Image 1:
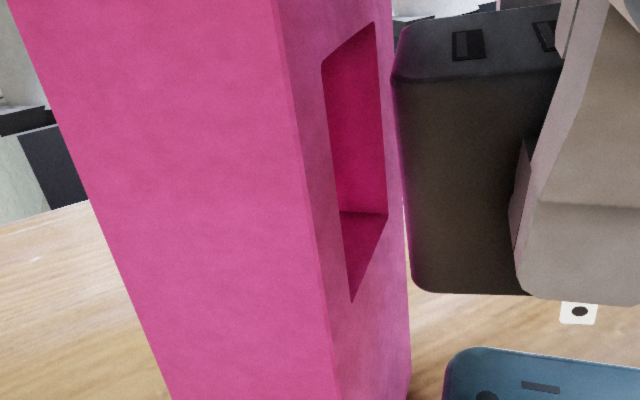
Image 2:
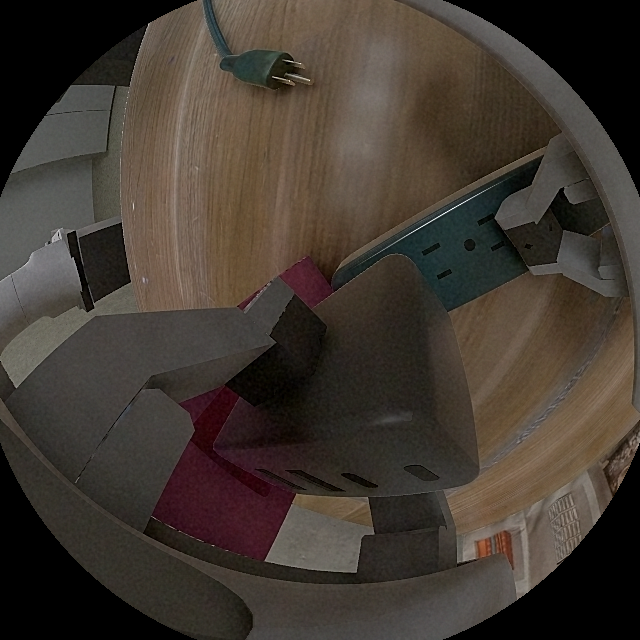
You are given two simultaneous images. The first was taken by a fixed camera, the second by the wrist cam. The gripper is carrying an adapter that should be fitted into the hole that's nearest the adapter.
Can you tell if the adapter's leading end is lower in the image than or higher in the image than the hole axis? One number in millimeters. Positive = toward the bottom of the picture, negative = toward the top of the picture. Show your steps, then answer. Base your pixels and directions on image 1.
Leading end at (405, 159), hole at (363, 159)
Gap along the axis ≈ 8.3 mm
Pushed straight in, it lands at (363, 158)
Its miss has a component of 1.0 px toward the top of the picture
Scale that way ≈ 5.11 px/mm
Offset = 1.0 / 5.11 = 0.2 mm
Answer: -0.2
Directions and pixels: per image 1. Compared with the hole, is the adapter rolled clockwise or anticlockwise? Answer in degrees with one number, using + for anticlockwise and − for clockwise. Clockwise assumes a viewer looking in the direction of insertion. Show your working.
Across its leading end, its midline runs from (394, 48) to (413, 243)
Matched to the hole, that would run from (395, 44) to (412, 251)
So it's rolled about 7° anticlockwise
Answer: +7
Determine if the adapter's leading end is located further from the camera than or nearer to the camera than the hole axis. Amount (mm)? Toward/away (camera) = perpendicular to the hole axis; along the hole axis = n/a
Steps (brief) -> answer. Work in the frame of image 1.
Image 1: leading end at (405, 159), hole at (363, 159)
Image 2: leading end at (278, 413), hole at (263, 415)
Let g be the gap along the axis, d the offset away from image 1's camera, and s the offset downward in image 1
s ≈ -0.2 mm
In image 1 it looks 8.0 mm out along the axis: 0.96 g + 0.27 d = 8.0
In image 2 it looks 0.1 mm across the axis (down is positive): -0.97 d - 0.26 s = 0.1
Solving: g = 8.3 mm, d = 0.0 mm
Answer: 0.0 mm
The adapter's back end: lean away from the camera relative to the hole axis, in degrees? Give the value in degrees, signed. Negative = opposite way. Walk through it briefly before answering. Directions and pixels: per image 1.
If it were straight, the adapter would be seen about 79° from end-on
It's seen about 84° from end-on
Its back end leans 84 - 79 = 5° further from the camera, so its leading end points nearer to the camera
Answer: +5
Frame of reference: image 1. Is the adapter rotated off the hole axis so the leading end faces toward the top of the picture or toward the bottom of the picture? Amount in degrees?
Down, 4 deg
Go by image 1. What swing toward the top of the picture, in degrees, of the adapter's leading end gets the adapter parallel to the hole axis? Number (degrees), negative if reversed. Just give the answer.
+4
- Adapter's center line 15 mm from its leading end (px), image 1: (488, 155)
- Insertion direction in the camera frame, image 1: [-0.93, -0.06, 0.35]
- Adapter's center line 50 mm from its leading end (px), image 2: (435, 353)
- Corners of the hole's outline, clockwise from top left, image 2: (264, 340), (314, 399), (265, 499), (184, 435)
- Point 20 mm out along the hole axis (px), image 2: (306, 407)
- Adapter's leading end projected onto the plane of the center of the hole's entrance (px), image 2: (262, 416)
